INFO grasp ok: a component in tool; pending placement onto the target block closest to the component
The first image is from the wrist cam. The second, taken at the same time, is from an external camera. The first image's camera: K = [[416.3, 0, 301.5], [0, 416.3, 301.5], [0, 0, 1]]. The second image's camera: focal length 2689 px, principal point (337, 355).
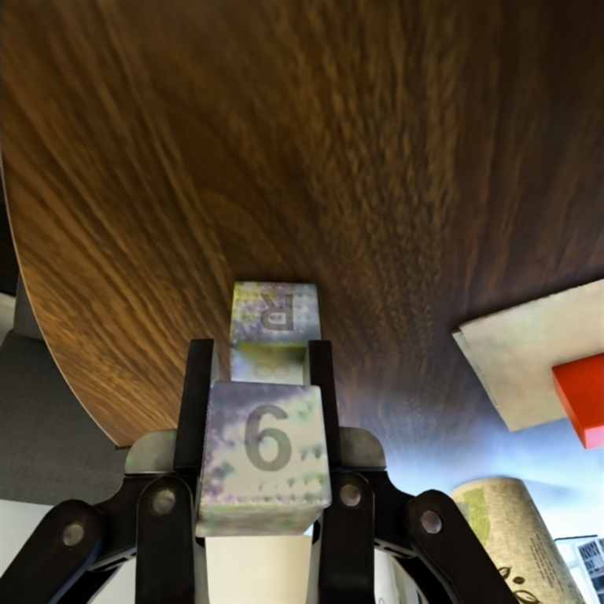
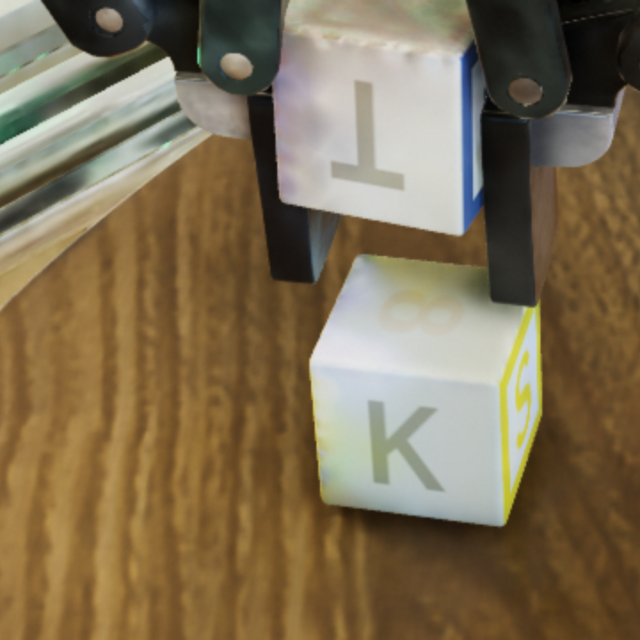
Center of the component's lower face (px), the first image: (259, 407)
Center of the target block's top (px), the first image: (274, 371)
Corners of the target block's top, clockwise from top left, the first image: (228, 345), (322, 346), (312, 393), (231, 392)
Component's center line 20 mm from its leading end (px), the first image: (258, 477)
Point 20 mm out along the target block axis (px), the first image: (274, 426)
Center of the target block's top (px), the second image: (425, 314)
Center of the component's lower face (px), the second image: (405, 170)
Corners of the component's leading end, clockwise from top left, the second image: (352, 104), (530, 137), (463, 241), (277, 204)
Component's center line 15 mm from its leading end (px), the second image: (402, 85)
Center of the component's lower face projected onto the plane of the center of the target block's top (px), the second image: (410, 272)
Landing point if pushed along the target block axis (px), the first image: (260, 353)

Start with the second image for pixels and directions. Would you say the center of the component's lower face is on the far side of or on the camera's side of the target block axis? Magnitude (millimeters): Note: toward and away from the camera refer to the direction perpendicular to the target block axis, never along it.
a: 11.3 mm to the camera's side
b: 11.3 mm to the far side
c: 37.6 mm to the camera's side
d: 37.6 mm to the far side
b

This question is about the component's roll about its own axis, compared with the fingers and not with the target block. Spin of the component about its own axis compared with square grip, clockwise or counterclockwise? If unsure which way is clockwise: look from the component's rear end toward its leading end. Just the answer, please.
Clockwise

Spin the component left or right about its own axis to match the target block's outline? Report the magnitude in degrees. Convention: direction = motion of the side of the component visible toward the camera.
8° right

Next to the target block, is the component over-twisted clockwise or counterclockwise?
clockwise

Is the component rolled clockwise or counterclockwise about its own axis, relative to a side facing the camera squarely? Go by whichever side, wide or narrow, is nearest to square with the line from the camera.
Clockwise

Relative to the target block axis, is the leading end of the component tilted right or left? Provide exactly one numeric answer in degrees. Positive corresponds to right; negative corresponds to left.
-1

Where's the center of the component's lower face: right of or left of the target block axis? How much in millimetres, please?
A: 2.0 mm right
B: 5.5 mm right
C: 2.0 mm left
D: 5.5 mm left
C

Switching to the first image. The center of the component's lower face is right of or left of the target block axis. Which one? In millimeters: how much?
4.6 mm left
